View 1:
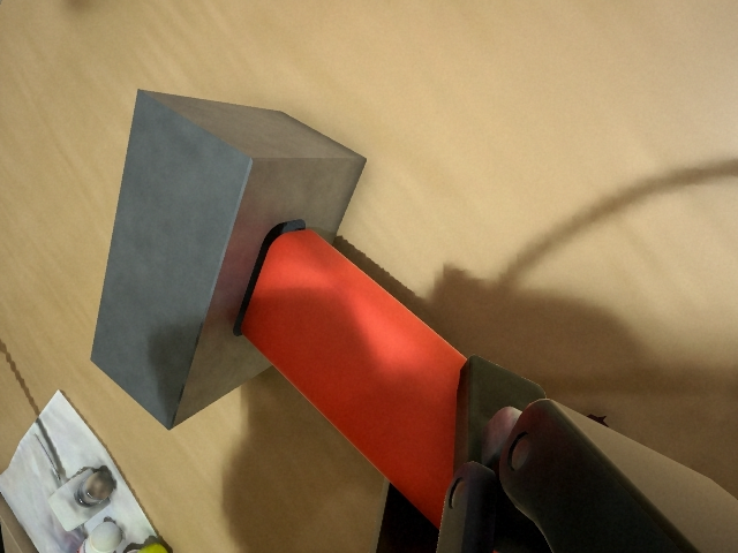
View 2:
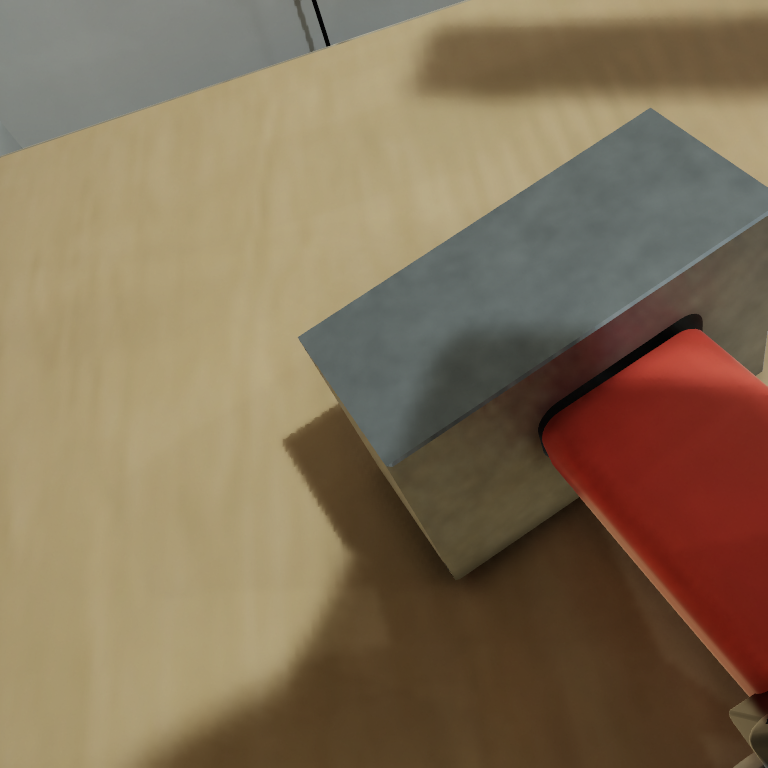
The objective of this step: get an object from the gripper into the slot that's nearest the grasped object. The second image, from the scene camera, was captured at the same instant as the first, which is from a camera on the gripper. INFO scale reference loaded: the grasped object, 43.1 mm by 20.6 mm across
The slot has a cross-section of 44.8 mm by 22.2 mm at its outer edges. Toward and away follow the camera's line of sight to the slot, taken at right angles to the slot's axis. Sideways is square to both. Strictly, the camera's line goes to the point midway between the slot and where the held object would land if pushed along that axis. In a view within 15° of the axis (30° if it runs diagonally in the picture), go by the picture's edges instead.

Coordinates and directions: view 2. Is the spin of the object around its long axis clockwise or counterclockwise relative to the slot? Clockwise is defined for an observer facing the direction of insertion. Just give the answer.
counterclockwise
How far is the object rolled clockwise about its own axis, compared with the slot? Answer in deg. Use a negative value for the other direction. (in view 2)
-2.6
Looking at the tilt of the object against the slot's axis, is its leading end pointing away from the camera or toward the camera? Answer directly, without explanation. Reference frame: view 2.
away
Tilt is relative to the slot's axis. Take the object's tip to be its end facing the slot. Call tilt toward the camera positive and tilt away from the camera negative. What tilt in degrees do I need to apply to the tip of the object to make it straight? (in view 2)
+8.6°
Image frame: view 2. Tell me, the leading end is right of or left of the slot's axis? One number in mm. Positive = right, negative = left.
-1.3
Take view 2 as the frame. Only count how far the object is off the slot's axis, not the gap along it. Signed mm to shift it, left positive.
-1.3 mm
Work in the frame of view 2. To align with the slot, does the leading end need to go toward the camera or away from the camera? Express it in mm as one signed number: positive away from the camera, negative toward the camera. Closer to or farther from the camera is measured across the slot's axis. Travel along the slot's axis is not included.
-1.4
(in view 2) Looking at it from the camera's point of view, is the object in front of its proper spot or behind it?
behind
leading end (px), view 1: [276, 283]
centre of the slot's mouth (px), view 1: [269, 279]
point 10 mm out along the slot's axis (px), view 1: [292, 295]
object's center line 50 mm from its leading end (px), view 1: [385, 382]
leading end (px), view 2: [626, 399]
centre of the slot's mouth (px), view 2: [622, 387]
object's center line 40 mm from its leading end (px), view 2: [750, 524]
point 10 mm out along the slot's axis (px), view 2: [651, 417]
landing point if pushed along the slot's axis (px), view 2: [620, 393]
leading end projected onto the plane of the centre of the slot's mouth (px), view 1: [272, 279]
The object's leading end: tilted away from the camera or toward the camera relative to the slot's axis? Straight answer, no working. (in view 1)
away
